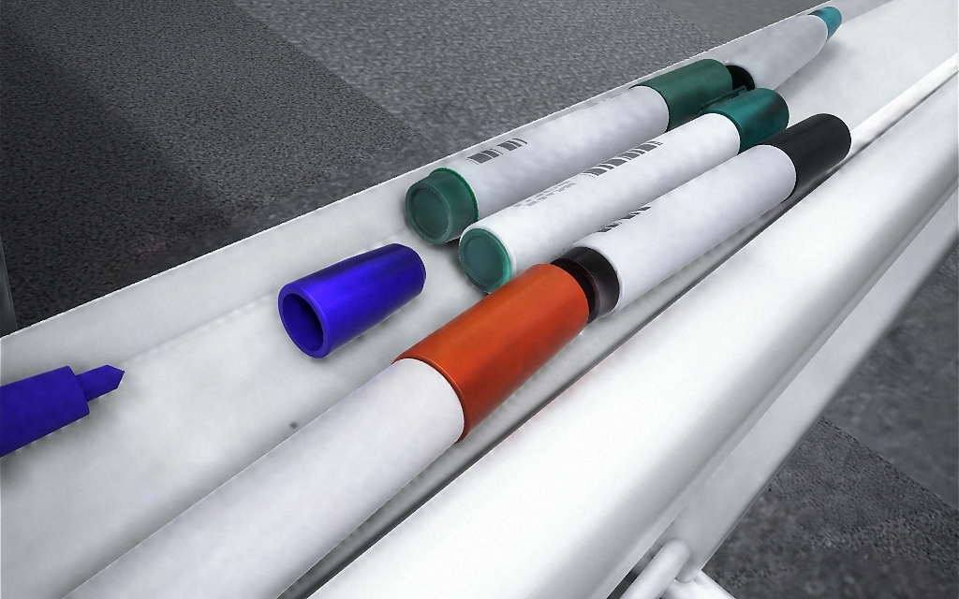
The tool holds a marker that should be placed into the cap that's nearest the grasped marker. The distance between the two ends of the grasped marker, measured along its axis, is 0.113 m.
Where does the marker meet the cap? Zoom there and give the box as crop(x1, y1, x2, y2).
crop(0, 149, 450, 599)
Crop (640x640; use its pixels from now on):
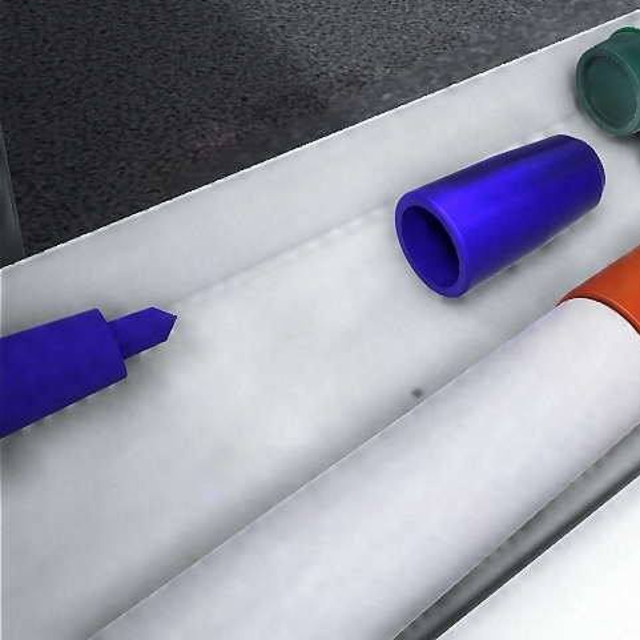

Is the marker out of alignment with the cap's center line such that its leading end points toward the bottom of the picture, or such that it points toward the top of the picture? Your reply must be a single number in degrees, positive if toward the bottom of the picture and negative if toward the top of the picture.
+4

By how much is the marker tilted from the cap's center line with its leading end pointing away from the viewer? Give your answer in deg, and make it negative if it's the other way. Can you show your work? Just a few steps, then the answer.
If it were straight, the marker would be seen about 73° from end-on
It's seen about 80° from end-on
Its back end leans 80 - 73 = 7° away from the viewer, so its leading end points toward the viewer
=> -7

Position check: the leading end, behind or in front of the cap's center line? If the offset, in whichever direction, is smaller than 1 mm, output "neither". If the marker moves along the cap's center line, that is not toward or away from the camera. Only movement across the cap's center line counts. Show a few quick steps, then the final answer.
Leading end at x=177, y=316, cap at x=429, y=247
Gap along the axis ≈ 33.3 mm
Pushed straight in, it lands at x=422, y=199
Its miss has a component of 15.3 px toward the viewer
Scale that way ≈ 3.87 px/mm
Offset = 15.3 / 3.87 = 4.0 mm
=> in front

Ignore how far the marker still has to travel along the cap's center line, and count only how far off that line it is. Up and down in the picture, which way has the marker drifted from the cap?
Up

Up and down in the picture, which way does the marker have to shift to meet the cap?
Down
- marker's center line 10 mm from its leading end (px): x=81, y=354
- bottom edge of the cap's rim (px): x=450, y=287
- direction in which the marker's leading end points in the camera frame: [0.76, -0.35, 0.56]
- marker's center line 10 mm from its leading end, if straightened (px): x=86, y=359
